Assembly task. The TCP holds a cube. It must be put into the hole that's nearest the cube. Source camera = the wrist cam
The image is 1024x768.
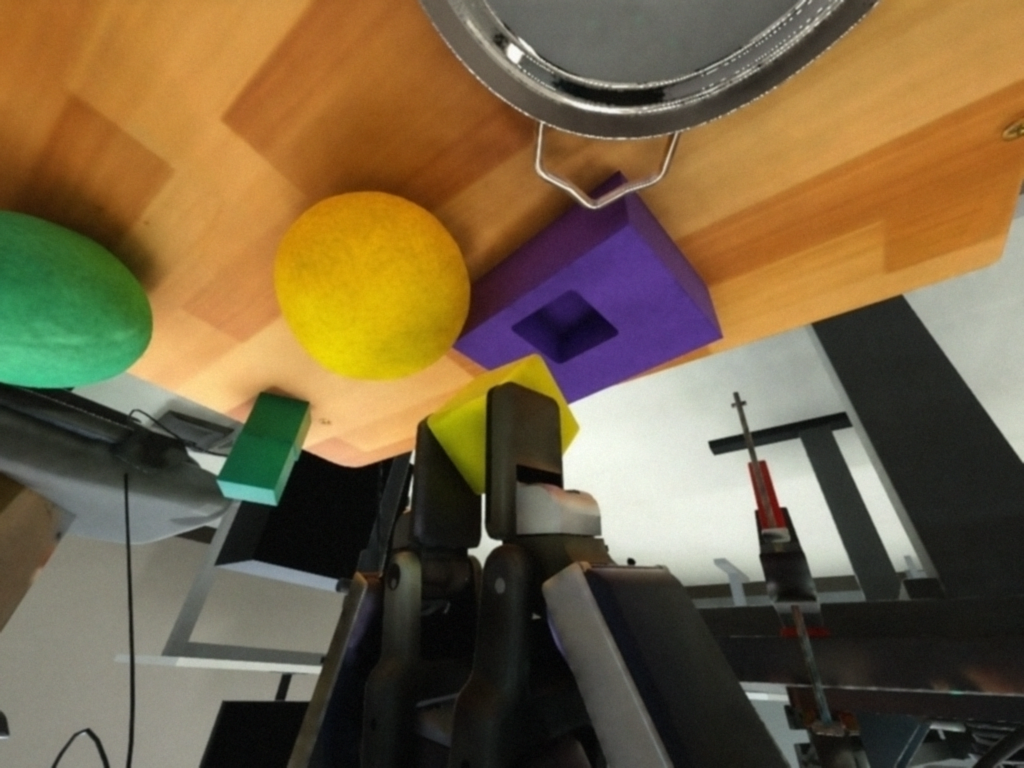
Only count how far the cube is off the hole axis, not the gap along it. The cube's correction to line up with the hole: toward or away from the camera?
Away
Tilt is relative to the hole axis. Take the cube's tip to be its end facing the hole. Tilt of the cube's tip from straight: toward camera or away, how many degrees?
Away, 23.1°
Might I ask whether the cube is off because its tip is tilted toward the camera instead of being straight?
No
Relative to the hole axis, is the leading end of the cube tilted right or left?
right
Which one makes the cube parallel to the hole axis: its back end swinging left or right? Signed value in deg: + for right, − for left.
24.4
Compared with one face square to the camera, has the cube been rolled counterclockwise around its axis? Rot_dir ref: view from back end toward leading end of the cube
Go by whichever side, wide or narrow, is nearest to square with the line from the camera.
no
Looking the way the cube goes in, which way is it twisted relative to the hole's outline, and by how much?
Clockwise, 4.2°
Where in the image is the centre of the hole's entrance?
[564, 330]
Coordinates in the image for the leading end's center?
[527, 401]
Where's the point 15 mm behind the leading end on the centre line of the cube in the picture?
[505, 425]
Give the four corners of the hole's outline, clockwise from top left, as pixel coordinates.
[508, 328], [572, 287], [621, 333], [558, 365]
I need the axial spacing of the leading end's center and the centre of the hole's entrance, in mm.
34.0
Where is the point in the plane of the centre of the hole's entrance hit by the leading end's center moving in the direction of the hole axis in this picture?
[529, 325]
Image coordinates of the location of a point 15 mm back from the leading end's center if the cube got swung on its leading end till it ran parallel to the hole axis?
[526, 441]
